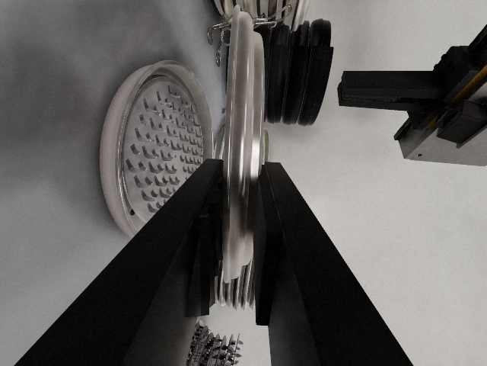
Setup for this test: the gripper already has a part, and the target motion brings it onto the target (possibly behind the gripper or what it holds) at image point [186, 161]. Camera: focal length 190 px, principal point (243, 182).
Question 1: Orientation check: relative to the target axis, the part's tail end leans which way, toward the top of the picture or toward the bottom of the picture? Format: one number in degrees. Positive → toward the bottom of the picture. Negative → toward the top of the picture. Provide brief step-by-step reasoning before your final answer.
Leading end at (232, 157)
10 mm back along its center line: (246, 157)
If it were straight, that would be at (246, 158)
The difference has a component of 0.9 px toward the top of the picture
At about 1.49 px/mm, that's 0.9 / 1.49 = 0.6 mm
Its tail end leans asin(0.6 / 10) = 3° that way, so its leading end points toward the bottom of the picture
Answer: -3
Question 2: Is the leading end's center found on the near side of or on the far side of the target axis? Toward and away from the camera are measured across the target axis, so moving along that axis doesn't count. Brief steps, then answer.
Leading end at (232, 157), target at (186, 161)
Gap along the axis ≈ 44.8 mm
Pushed straight on, it lands at (171, 150)
Its miss has a component of 16.1 px to the near side
Scale that way ≈ 0.62 px/mm
Offset = 16.1 / 0.62 = 26.0 mm
Answer: Near side
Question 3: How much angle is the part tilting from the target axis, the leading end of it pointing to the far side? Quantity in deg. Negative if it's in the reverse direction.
-11
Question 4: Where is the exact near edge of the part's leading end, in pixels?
(223, 146)
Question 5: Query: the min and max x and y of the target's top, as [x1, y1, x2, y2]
[118, 60, 213, 250]
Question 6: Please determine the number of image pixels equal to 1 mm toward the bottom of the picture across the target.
1.2
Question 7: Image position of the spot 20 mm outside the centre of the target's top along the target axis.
(208, 163)
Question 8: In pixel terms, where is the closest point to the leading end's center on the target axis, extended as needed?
(237, 167)
